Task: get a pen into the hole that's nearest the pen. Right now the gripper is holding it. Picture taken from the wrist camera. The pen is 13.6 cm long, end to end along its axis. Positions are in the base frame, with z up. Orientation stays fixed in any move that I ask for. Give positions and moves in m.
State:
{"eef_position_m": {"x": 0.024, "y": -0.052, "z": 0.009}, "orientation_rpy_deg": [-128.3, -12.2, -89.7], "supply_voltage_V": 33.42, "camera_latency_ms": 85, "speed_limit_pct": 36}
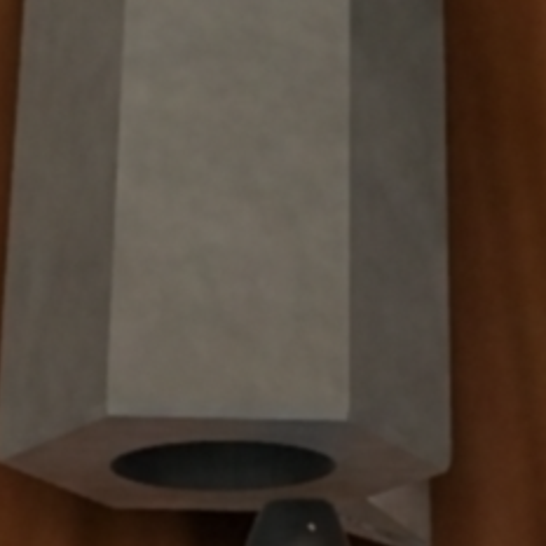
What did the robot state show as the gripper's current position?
{"x": 0.024, "y": -0.052, "z": 0.009}
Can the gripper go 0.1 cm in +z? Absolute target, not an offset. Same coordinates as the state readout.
{"x": 0.024, "y": -0.052, "z": 0.010}
